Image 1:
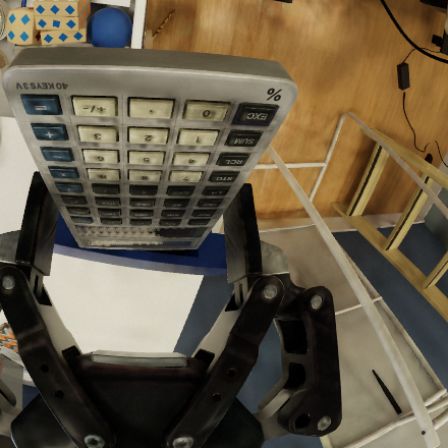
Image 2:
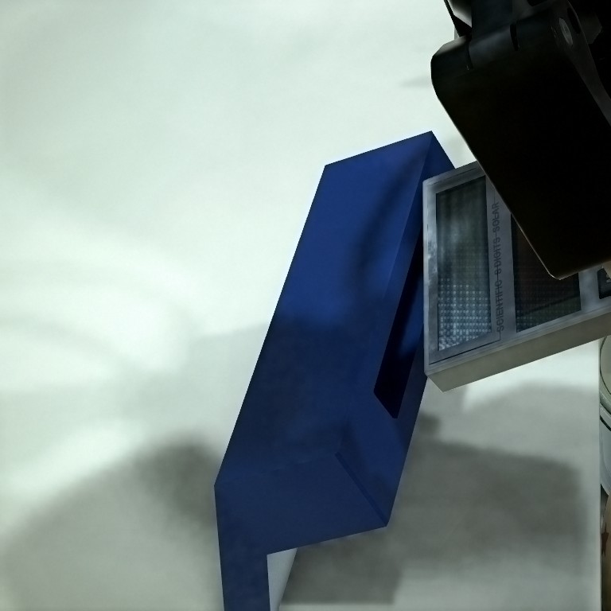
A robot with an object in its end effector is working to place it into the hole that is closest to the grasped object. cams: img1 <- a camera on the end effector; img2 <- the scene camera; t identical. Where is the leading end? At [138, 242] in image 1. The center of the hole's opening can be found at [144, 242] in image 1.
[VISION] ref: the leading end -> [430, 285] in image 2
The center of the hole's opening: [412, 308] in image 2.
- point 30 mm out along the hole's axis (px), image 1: [155, 229]
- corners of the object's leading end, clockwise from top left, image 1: [80, 233], [196, 235], [197, 249], [79, 247]
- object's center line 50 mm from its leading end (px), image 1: [141, 211]
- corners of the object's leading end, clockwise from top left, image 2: [421, 180], [437, 204], [440, 398], [423, 373]
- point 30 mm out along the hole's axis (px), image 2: [520, 277]
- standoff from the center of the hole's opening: 5.5 mm
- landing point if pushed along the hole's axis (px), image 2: [411, 290]
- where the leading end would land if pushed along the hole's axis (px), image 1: [137, 244]
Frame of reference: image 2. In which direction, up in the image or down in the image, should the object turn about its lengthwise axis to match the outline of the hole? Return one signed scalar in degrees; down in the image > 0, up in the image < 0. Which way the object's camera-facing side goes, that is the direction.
-6
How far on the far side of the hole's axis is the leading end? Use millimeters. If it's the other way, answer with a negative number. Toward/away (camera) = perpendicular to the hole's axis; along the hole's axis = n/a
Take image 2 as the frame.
2.2
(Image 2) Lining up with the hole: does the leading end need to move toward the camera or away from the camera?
toward
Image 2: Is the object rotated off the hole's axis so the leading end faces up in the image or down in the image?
down
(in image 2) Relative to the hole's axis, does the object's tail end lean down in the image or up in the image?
up
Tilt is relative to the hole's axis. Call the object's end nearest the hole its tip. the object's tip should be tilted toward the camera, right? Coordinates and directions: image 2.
no
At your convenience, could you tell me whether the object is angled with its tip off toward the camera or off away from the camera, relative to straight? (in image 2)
Toward
